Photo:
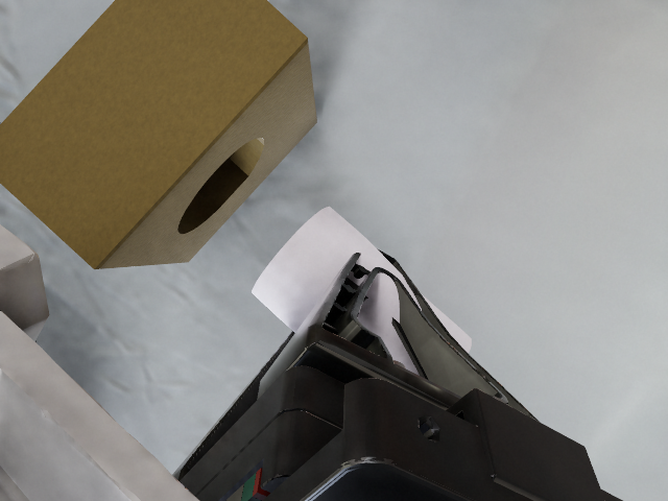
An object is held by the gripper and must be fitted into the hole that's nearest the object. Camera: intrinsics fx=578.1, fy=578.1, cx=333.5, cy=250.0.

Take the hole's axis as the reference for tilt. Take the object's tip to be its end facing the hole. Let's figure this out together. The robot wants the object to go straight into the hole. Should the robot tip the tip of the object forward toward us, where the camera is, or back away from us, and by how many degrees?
Forward toward us, 5 degrees.

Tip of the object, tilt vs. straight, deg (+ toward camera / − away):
-5°

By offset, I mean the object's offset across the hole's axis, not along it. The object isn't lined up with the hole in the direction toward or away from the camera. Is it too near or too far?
Too far

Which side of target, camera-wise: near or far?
Far.
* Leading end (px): (291, 250)
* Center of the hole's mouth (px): (221, 187)
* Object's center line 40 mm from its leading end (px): (389, 340)
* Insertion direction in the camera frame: [-0.74, -0.68, 0.00]
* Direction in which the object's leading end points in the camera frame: [-0.74, -0.67, 0.08]
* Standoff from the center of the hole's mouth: 28 mm
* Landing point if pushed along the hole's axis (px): (223, 188)
